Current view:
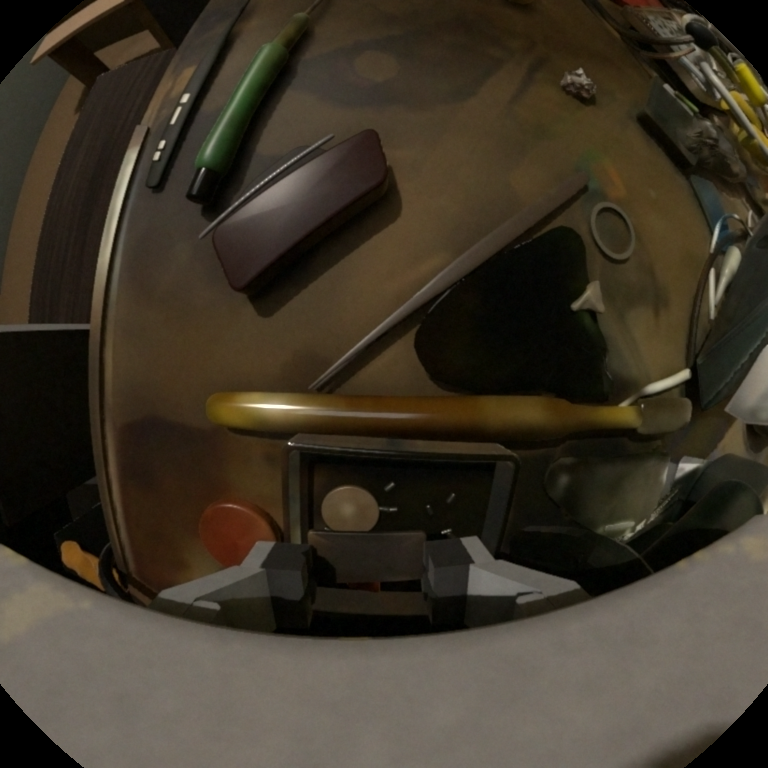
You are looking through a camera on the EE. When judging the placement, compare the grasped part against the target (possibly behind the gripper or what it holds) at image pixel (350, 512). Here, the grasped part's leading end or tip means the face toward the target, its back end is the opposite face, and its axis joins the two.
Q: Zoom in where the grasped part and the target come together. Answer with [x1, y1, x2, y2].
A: [240, 440, 440, 640]
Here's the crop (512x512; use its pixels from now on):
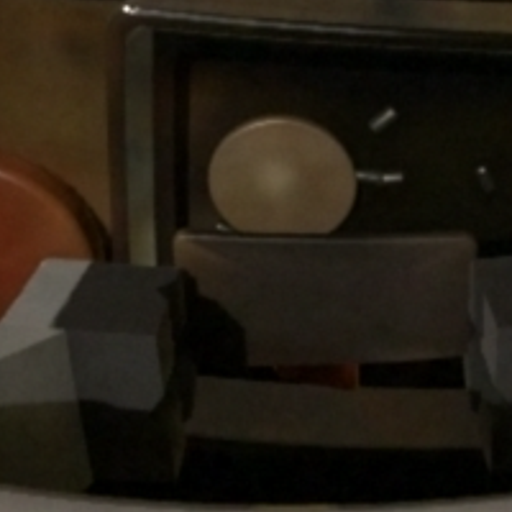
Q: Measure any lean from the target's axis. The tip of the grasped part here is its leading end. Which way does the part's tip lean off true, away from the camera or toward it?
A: Away
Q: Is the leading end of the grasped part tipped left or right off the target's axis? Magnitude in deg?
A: 1° left
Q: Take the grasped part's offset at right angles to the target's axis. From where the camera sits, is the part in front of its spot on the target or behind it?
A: in front
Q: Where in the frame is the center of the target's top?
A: (282, 185)
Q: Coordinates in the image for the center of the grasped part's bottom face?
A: (328, 293)
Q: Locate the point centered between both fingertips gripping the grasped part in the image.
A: (328, 317)
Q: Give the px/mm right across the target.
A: 7.5
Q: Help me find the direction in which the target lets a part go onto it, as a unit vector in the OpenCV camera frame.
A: [-0.03, -0.14, 0.99]
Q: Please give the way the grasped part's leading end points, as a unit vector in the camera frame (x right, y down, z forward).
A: [-0.05, 0.00, 1.00]
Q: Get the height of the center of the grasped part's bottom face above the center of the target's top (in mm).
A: 27.3
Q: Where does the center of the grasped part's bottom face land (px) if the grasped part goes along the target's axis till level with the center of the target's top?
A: (330, 172)
